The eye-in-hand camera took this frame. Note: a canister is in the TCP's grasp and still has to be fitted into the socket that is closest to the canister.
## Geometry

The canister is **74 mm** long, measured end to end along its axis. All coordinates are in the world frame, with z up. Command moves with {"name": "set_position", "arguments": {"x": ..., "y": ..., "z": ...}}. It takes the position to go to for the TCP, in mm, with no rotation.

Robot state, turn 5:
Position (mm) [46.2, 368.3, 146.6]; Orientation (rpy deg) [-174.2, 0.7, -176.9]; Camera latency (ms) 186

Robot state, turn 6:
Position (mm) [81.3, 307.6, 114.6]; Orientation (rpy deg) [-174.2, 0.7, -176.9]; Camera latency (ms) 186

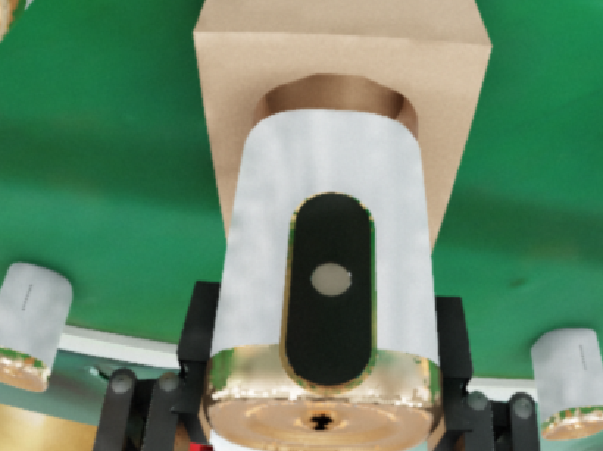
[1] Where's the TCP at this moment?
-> [81.3, 307.6, 114.6]
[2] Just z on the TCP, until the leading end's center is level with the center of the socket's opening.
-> {"name": "set_position", "arguments": {"x": 81.3, "y": 307.6, "z": 96.6}}
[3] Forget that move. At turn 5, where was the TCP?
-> [46.2, 368.3, 146.6]
